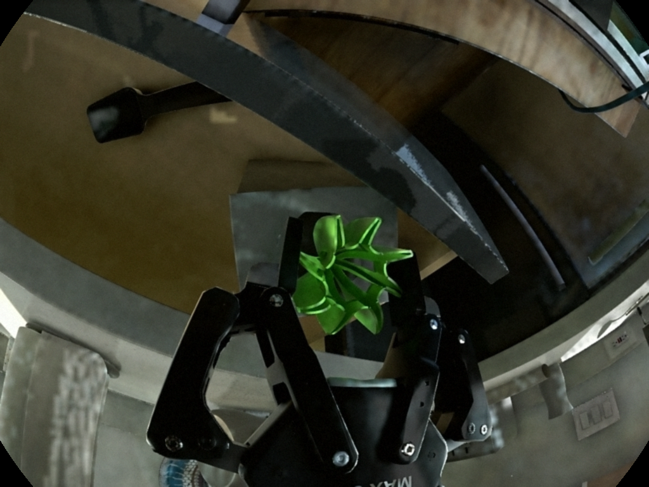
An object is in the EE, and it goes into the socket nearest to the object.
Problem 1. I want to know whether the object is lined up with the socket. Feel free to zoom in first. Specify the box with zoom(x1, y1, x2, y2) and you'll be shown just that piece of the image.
zoom(250, 190, 440, 380)
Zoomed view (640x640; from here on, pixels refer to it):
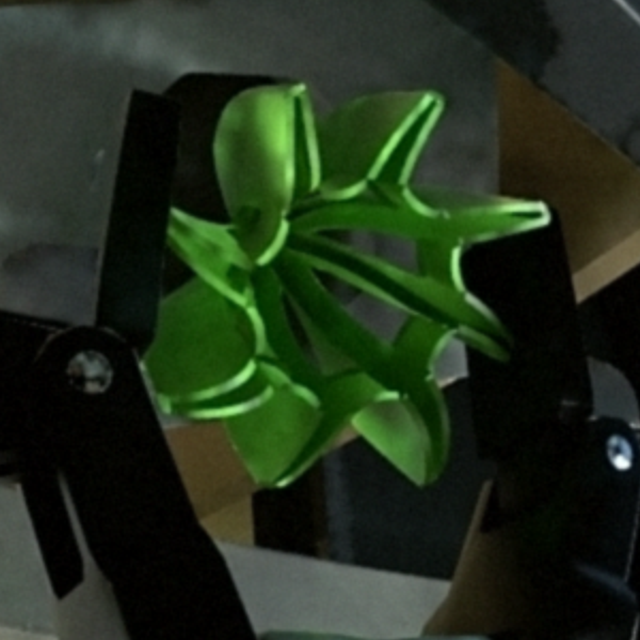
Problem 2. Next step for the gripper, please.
Swing the object's rear end 3° left and 2° down in the image, pivoting on its leading end. Move the object 2.0 mm left and 1.5 mm up in the image. Then guide it straight in.
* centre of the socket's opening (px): (239, 224)
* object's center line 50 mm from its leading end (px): (370, 305)
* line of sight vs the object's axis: 20°
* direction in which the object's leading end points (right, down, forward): [-0.30, -0.12, 0.95]
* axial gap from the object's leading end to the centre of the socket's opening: 5.2 mm
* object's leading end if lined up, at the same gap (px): (245, 230)
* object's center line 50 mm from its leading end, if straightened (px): (351, 323)
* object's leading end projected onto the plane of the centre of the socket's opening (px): (249, 231)
